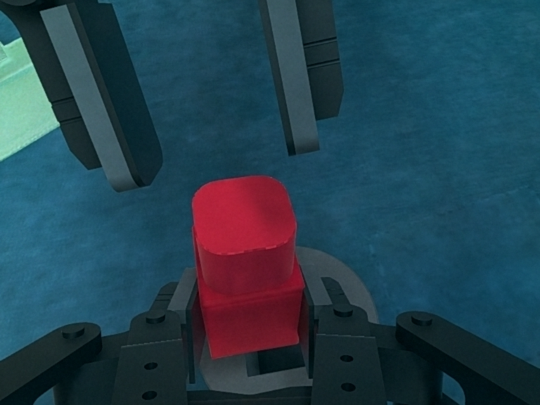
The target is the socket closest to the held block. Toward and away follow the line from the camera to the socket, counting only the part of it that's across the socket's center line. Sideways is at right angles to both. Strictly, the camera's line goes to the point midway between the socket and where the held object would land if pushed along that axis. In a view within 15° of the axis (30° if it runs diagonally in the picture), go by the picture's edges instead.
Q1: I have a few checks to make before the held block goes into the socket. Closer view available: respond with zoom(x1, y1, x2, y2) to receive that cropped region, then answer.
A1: zoom(90, 90, 390, 390)
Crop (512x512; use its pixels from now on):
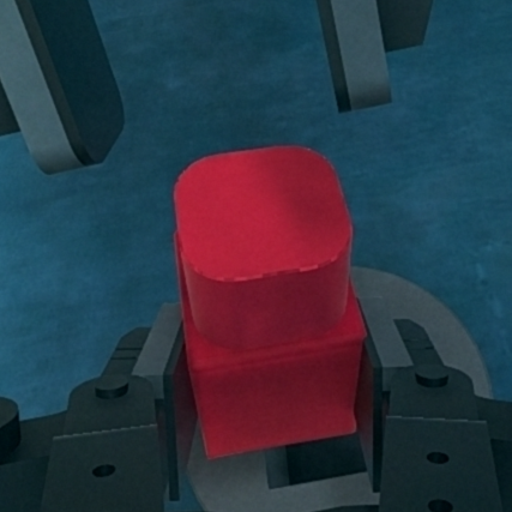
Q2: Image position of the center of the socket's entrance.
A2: (331, 402)
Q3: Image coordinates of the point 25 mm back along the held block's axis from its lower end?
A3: (267, 316)
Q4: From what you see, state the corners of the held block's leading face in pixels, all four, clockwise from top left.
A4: (192, 330), (325, 309), (357, 432), (207, 461)
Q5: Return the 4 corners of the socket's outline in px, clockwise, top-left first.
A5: (254, 349), (389, 323), (418, 462), (268, 489)
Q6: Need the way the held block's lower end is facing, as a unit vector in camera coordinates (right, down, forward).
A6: [-0.01, 0.67, 0.74]
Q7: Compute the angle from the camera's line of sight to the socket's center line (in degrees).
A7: 22
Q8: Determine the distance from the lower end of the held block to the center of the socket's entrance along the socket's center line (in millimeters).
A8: 18.7
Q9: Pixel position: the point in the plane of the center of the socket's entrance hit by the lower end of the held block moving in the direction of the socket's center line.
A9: (286, 408)
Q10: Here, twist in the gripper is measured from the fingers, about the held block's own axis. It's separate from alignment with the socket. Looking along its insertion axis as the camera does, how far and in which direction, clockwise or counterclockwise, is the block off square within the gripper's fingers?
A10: It's 9° counterclockwise off square in the fingers.
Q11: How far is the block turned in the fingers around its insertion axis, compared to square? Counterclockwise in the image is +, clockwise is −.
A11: 9°
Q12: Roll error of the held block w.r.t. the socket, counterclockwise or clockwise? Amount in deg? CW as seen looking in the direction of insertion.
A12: 4° counterclockwise
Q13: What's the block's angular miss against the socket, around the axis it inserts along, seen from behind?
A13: 4 degrees counterclockwise
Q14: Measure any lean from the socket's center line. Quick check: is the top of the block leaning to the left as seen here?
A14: No.
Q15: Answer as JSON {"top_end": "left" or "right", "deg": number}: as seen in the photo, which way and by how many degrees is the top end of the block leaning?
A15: {"top_end": "right", "deg": 12}
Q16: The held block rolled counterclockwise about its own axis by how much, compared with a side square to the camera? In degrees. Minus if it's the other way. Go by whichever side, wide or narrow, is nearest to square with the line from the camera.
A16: +7
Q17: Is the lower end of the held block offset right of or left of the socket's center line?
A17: Left
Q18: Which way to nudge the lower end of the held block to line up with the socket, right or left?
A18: Right
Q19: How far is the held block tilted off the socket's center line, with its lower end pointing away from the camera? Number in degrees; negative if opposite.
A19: -2
